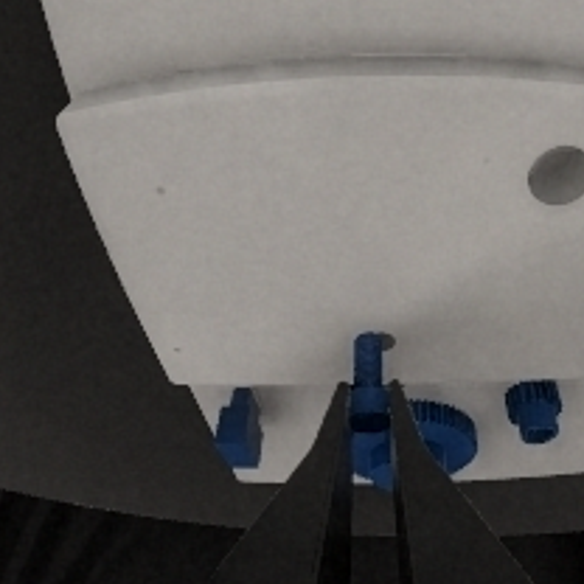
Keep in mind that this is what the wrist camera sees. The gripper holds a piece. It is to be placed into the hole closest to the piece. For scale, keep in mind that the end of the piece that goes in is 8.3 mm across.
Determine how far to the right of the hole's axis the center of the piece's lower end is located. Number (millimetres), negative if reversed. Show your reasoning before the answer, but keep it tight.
Leading end at (368, 340), hole at (380, 342)
Gap along the axis ≈ 0.6 mm
Pushed straight in, it lands at (368, 339)
Its miss has a component of 12.5 px to the left
Scale that way ≈ 3.28 px/mm
Offset = 12.5 / 3.28 = 3.8 mm
So: -3.8
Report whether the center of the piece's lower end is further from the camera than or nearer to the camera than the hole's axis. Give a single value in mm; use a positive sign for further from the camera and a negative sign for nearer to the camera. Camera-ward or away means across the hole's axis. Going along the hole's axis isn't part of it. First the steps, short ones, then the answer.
Leading end at (368, 340), hole at (380, 342)
Gap along the axis ≈ 0.6 mm
Pushed straight in, it lands at (368, 339)
Its miss has a component of 3.5 px nearer to the camera
Scale that way ≈ 2.11 px/mm
Offset = 3.5 / 2.11 = 1.7 mm
So: -1.7
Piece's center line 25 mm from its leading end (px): (368, 412)
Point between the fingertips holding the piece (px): (371, 397)
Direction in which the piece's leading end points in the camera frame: [0.02, -0.77, 0.64]
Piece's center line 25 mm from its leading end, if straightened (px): (368, 410)
